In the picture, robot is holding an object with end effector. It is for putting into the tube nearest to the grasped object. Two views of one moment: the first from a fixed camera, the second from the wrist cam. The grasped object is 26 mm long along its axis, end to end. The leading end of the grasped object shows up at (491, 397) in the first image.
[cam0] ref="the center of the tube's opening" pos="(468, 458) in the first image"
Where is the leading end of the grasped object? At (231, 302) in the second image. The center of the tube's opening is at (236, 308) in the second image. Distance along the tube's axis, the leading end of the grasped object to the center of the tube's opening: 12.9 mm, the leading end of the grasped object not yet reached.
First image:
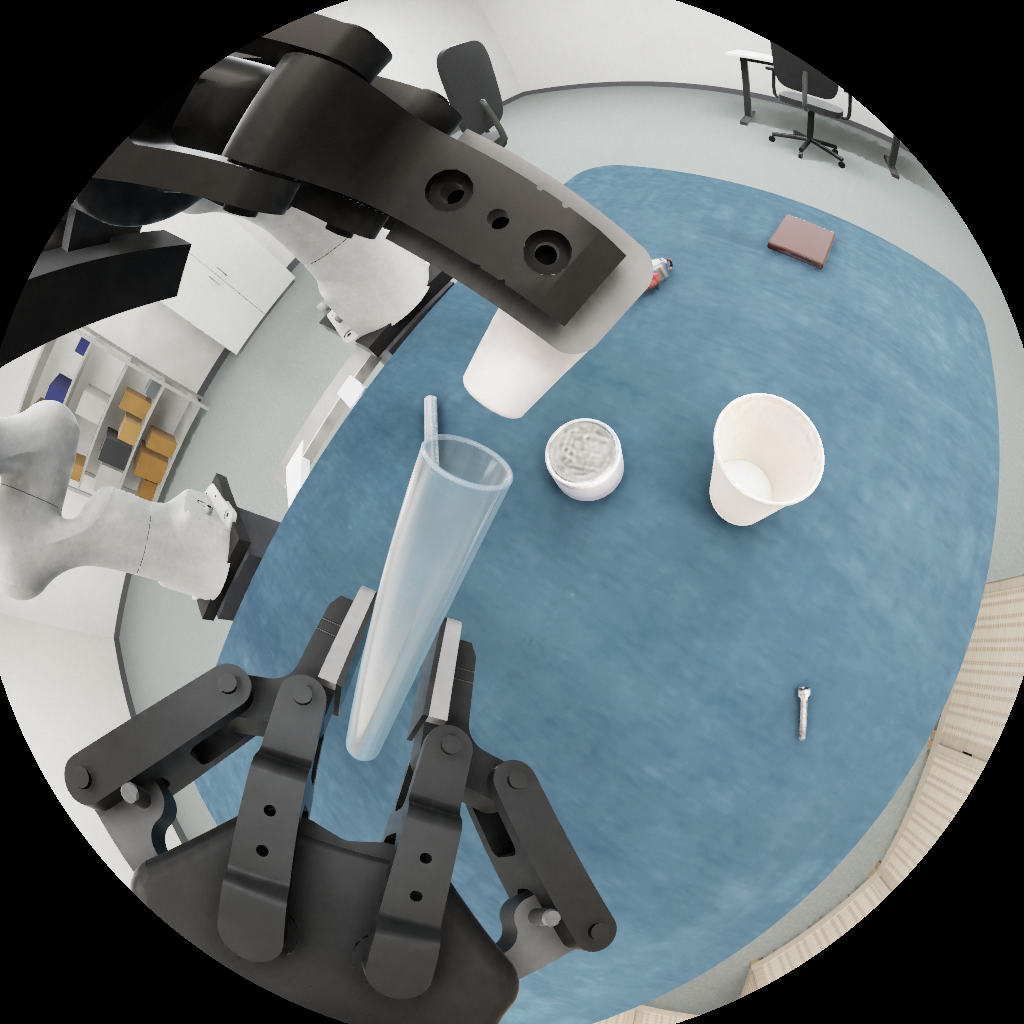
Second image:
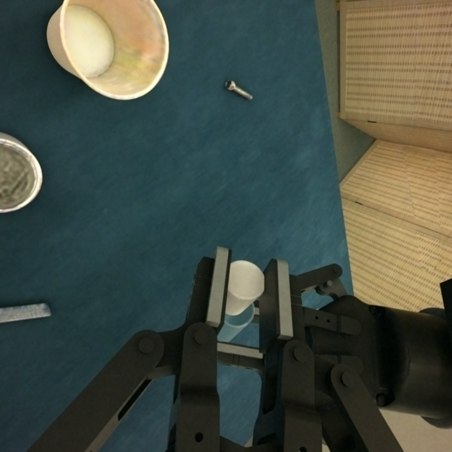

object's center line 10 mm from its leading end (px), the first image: (518, 360)
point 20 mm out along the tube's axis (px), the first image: (506, 373)
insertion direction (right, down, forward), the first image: [-0.40, 0.77, 0.50]
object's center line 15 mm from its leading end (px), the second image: (238, 289)
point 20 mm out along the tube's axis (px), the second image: (243, 299)
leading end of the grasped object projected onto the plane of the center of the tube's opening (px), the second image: (227, 307)
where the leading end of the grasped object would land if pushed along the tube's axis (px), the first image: (470, 448)

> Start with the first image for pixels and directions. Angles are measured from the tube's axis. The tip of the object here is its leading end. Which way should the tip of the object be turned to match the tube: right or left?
Right

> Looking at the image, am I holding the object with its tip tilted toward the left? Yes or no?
Yes

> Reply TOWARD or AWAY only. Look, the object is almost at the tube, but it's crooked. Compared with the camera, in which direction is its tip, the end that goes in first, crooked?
AWAY

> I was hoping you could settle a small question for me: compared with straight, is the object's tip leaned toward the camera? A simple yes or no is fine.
No

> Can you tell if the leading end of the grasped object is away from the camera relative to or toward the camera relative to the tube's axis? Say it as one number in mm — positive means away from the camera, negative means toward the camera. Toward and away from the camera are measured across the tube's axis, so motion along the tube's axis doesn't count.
5

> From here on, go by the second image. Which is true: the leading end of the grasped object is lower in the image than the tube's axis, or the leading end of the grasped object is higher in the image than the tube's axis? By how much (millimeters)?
0 mm

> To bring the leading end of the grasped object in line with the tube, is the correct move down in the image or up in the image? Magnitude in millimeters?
0 mm

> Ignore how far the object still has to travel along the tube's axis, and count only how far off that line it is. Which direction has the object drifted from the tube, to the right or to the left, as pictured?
It has drifted to the left.
